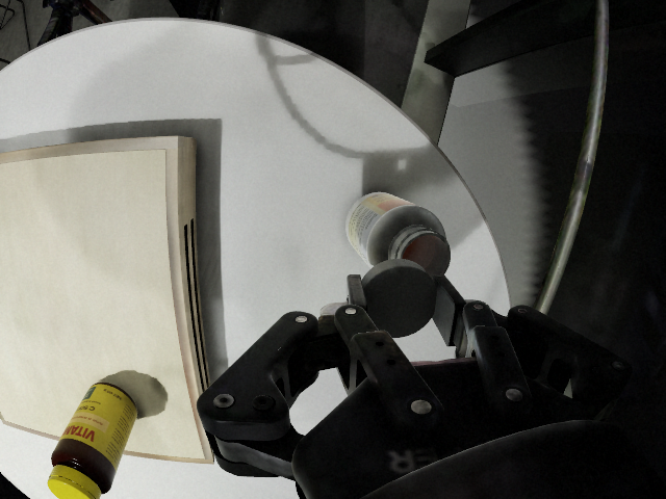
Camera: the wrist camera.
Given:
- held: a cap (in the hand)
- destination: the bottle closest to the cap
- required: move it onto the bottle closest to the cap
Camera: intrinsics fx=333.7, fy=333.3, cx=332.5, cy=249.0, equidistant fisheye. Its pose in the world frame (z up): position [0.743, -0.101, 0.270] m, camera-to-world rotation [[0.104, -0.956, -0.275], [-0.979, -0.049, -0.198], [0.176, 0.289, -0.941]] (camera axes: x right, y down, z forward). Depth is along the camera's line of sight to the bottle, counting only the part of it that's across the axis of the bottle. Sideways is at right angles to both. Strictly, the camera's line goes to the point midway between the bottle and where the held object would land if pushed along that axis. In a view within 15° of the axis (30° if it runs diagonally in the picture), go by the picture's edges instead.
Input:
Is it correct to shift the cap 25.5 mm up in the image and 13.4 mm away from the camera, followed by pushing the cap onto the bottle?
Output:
Not yet. Tilt the cap's rear end 6° up in the image and 7° away from the camera, pivoting on its leading end. Then make that move, and slide it straight on.
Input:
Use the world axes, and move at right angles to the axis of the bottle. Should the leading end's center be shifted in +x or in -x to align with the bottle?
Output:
+x
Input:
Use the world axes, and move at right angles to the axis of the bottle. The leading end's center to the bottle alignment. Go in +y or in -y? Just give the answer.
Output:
-y
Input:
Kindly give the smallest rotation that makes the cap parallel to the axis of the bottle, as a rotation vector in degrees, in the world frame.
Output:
[9, 1, 0]
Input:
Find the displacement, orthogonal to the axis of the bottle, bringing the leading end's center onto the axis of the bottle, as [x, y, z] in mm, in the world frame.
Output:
[12.3, -26.0, 0.0]
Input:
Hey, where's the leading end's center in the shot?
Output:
(395, 294)
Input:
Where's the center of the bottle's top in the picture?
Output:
(425, 261)
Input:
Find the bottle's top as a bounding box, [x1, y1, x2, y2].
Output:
[399, 232, 451, 287]
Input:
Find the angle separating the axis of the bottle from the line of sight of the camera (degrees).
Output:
32°
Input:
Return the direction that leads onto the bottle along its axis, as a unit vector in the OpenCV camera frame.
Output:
[-0.18, -0.29, 0.94]
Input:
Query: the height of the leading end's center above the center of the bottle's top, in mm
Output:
22.3 mm
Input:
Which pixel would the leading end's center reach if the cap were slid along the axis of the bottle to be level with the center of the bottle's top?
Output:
(382, 279)
